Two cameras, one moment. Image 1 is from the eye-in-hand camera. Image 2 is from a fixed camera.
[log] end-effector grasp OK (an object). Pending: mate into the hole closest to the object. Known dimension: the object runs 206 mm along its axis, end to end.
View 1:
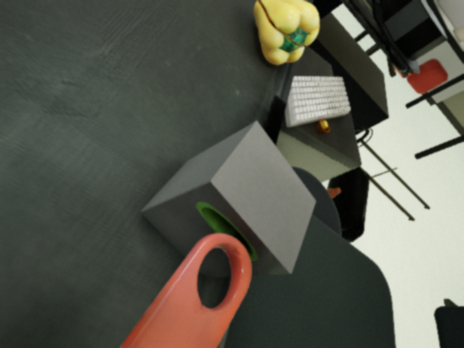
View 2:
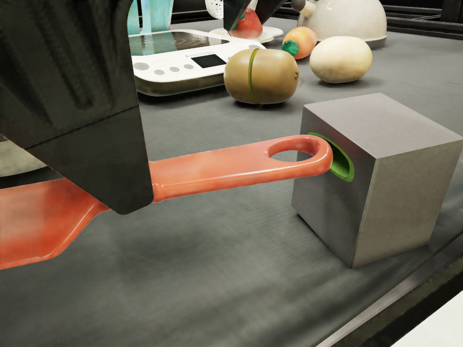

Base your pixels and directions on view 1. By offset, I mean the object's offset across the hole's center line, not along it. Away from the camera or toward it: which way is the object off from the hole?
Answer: toward
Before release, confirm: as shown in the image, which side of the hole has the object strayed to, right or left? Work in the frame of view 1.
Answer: Right
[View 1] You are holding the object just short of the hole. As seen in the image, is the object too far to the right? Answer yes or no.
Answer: Yes
